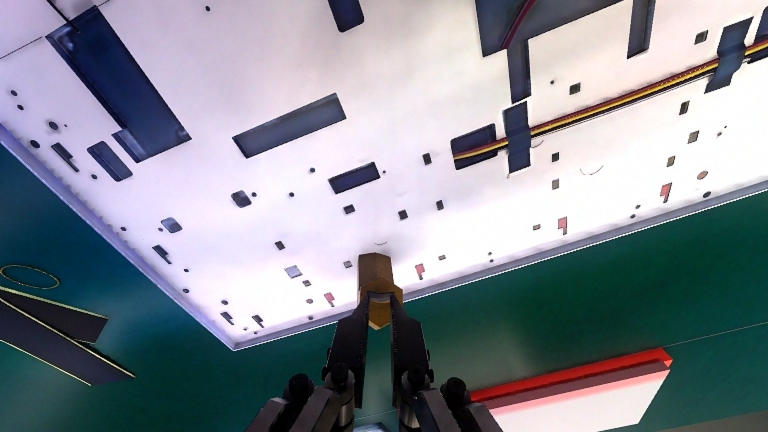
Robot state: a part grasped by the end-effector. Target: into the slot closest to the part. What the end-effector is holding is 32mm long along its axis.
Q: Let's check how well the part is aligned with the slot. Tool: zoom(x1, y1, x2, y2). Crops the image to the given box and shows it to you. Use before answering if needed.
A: zoom(320, 240, 420, 340)
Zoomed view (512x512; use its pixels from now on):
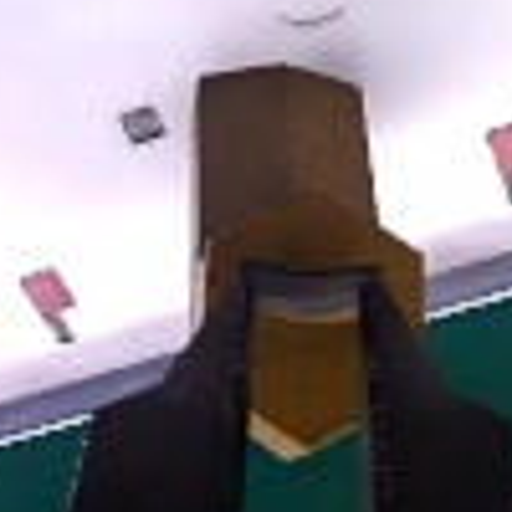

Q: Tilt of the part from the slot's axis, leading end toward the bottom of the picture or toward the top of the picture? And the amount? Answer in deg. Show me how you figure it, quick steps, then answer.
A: Leading end at (306, 311)
30 mm back along its center line: (310, 271)
If it were straight, that would be at (339, 274)
The difference has a component of 2.2 px toward the top of the picture
At about 9.67 px/mm, that's 2.2 / 9.67 = 0.2 mm
Its tail end leans asin(0.2 / 30) = 0° that way
Final answer: 0°

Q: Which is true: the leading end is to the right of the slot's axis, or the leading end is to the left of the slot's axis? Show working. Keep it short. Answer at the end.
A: Leading end at (306, 311), slot at (315, 313)
Gap along the axis ≈ 3.2 mm
Pushed straight in, it lands at (303, 314)
Its miss has a component of 11.8 px to the left
Scale that way ≈ 7.71 px/mm
Offset = 11.8 / 7.71 = 1.5 mm
Final answer: Left

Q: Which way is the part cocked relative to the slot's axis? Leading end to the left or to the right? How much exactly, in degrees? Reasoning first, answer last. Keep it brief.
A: Leading end at (306, 311)
30 mm back along its center line: (310, 271)
If it were straight, that would be at (339, 274)
The difference has a component of 28.8 px to the left
At about 9.31 px/mm, that's 28.8 / 9.31 = 3.1 mm
Its tail end leans asin(3.1 / 30) = 6° that way, so its leading end points to the right
Final answer: Right, 6°
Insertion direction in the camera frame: [-0.13, 0.42, 0.90]
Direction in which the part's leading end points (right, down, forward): [-0.03, 0.43, 0.90]
